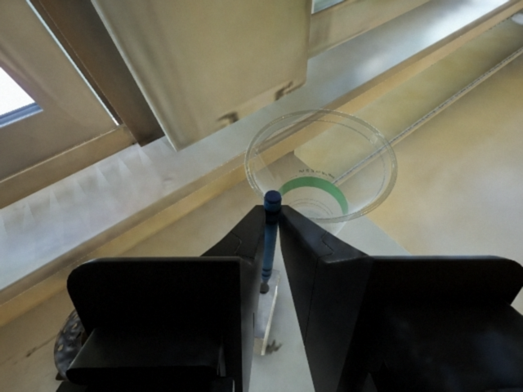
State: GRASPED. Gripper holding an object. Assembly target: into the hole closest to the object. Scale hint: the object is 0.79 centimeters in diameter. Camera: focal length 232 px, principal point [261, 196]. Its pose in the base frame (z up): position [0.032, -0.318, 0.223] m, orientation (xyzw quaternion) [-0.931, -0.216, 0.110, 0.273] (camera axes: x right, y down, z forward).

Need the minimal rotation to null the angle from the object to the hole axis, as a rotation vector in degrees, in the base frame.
[-5, -1, 0]

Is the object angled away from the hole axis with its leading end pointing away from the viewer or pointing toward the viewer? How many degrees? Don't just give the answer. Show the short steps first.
If it were straight, the object would be seen about 30° from end-on
It's seen about 25° from end-on
Its tail end leans 30 - 25 = 5° toward the viewer, so its leading end points away from the viewer
Final answer: 5 degrees away

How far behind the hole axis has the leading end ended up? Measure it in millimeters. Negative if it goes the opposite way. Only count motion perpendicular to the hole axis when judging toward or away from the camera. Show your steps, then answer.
Leading end at [265, 282], hole at [263, 288]
Gap along the axis ≈ 7.2 mm
Pushed straight in, it lands at [264, 287]
Its miss has a component of 0.9 px away from the viewer
Scale that way ≈ 1.31 px/mm
Offset = 0.9 / 1.31 = 0.7 mm
Final answer: +0.7

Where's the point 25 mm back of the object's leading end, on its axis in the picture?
[266, 264]

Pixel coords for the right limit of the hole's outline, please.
[269, 288]

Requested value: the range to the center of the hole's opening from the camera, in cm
18.0 cm

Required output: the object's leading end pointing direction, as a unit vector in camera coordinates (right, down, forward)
[-0.03, 0.71, 0.70]

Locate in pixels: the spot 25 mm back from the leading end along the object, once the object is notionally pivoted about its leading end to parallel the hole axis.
[267, 261]
